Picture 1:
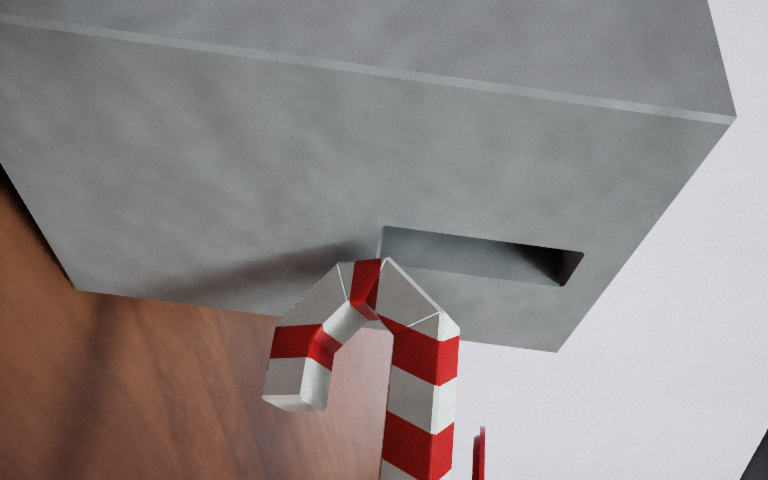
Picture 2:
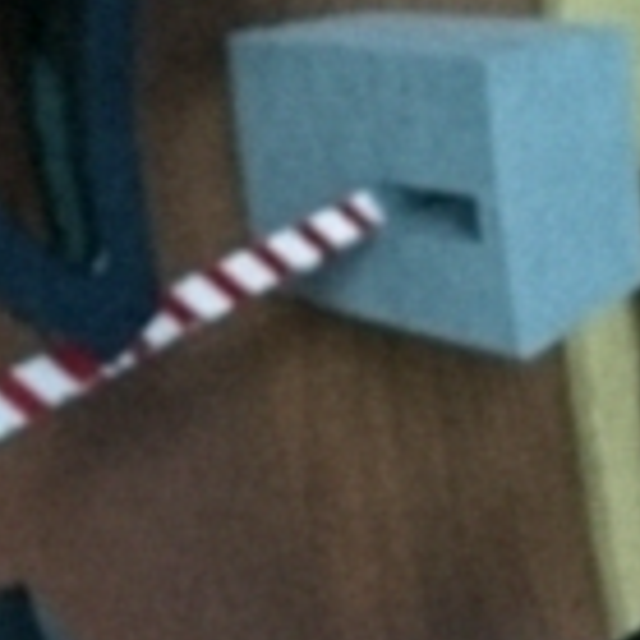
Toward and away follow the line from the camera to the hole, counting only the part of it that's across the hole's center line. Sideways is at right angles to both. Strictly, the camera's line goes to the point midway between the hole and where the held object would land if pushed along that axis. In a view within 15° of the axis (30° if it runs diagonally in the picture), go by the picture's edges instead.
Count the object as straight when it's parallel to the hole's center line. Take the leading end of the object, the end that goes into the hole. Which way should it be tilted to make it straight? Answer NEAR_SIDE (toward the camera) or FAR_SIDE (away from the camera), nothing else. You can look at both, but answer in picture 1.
FAR_SIDE
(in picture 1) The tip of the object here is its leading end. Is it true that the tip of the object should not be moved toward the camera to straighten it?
Yes
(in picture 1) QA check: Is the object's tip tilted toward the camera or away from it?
The tip is tilted 5.7° toward the camera.
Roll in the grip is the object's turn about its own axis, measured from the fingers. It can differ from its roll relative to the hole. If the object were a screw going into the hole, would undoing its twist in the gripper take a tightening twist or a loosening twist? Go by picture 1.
It would take a tightening twist of 27.6 degrees.
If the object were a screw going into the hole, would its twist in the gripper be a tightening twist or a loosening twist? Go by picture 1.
It would be a loosening twist of 27.6 degrees.
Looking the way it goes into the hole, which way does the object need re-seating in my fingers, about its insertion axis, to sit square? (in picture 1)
Clockwise
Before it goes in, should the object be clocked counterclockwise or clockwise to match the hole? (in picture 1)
clockwise
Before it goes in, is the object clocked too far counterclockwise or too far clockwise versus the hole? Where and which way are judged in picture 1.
counterclockwise
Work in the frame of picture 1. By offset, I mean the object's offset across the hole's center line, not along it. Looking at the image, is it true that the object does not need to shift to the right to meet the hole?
No
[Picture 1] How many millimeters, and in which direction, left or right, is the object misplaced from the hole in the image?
14 mm, left
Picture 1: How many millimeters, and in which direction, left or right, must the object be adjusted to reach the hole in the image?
14 mm, right
